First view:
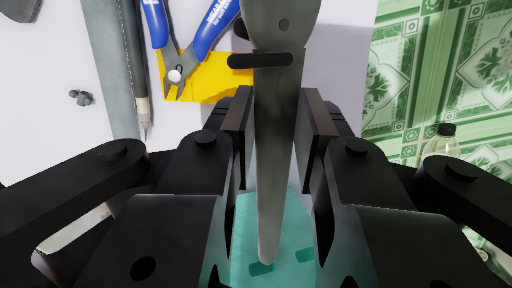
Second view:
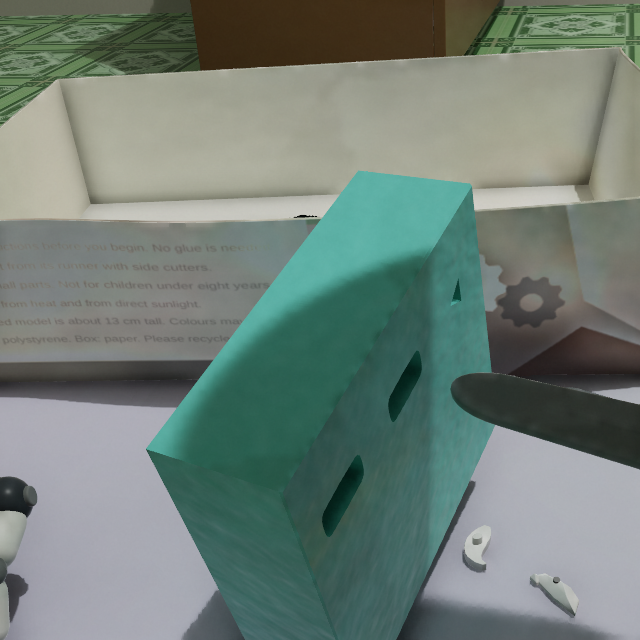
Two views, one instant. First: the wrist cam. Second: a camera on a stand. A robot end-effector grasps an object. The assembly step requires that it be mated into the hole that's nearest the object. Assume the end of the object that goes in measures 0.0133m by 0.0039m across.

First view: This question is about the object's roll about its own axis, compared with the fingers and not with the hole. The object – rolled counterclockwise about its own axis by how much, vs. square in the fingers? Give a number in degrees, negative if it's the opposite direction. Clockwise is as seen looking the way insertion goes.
23
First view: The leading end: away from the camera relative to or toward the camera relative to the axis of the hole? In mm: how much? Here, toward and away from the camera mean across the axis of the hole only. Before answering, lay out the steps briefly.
The first view: leading end at [267, 263], hole at [262, 267]
The second view: leading end at [451, 386], hole at [405, 385]
Let g be the gap along the axis, d the offset away from the first view's camera, and s the offset to the right in the first view
s ≈ 3.2 mm
In the first view it looks 2.2 mm out along the axis: 0.49 g + 0.87 d - 0.02 s = 2.2
In the second view it looks 9.9 mm out along the axis: 0.93 g + 0.19 d - 0.31 s = 9.9
Solving: g = 12.6 mm, d = -4.5 mm
Answer: Toward, 4.5 mm
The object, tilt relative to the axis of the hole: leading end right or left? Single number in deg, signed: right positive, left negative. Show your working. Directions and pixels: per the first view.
Leading end at [267, 263]
50 mm back along its center line: [270, 201]
If it were straight, that would be at [271, 204]
The difference has a component of 0.6 px left
At about 2.06 px/mm, that's 0.6 / 2.06 = 0.3 mm
Its tail end leans asin(0.3 / 50) = 0° that way
Answer: 0
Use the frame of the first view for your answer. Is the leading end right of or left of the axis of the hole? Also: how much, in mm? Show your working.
Leading end at [267, 263], hole at [262, 267]
Gap along the axis ≈ 12.6 mm
Pushed straight in, it lands at [267, 274]
Its miss has a component of 5.0 px right
Scale that way ≈ 1.56 px/mm
Offset = 5.0 / 1.56 = 3.2 mm
Answer: Right, 3.2 mm
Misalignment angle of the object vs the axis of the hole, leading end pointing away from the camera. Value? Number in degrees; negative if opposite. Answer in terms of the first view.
-2
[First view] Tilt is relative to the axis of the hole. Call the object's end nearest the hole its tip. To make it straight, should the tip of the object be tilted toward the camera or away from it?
The tip should be tilted 2° away from the camera.
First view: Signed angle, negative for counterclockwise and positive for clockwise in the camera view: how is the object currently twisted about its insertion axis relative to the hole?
-3°
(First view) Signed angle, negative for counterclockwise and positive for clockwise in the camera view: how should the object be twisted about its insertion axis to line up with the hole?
3°
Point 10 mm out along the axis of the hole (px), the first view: [262, 258]
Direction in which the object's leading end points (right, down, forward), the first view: [0.00, 0.88, 0.48]
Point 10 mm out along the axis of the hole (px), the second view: [445, 395]
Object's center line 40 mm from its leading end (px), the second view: [635, 434]
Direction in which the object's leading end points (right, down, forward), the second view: [-0.87, -0.21, 0.44]
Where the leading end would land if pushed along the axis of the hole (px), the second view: [399, 374]
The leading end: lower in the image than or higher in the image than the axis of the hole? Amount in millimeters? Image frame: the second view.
Higher, 2.3 mm
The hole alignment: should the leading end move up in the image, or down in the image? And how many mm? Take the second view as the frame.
Down, 2.3 mm
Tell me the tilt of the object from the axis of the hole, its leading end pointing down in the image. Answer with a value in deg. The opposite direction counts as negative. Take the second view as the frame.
-2
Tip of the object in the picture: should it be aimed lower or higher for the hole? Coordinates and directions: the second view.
lower
